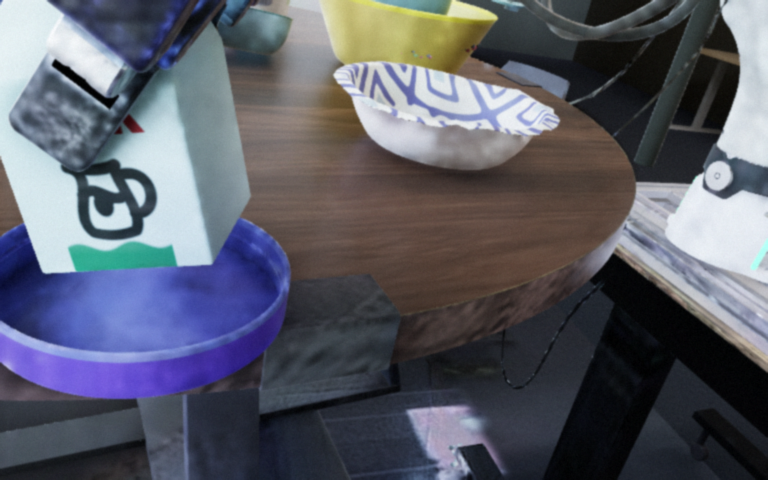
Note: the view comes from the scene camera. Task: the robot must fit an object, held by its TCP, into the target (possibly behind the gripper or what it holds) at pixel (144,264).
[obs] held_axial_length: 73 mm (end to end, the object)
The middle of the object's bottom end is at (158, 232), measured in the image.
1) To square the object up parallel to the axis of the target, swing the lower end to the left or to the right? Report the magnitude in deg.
13.5° left
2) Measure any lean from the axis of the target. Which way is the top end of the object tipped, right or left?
It's tipped left.
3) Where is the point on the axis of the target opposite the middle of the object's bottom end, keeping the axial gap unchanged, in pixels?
(144, 239)
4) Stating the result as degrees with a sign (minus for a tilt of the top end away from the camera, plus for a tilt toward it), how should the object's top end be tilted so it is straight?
+5.9°
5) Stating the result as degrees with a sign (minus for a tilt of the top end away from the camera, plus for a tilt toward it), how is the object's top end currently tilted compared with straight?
-5.9°
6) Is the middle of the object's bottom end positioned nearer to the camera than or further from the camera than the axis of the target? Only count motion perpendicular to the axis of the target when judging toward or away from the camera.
Further
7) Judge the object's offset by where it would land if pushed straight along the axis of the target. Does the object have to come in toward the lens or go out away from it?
in
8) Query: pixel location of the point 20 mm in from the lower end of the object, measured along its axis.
(142, 173)
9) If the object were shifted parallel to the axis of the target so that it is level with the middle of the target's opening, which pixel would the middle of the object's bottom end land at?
(157, 256)
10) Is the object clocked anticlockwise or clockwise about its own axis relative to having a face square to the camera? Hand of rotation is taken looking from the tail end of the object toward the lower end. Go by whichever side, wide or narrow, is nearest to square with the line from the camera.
Clockwise
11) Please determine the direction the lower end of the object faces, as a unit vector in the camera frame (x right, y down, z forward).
[0.08, 0.89, 0.44]
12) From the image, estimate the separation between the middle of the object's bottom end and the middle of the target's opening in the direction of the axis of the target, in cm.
0.9
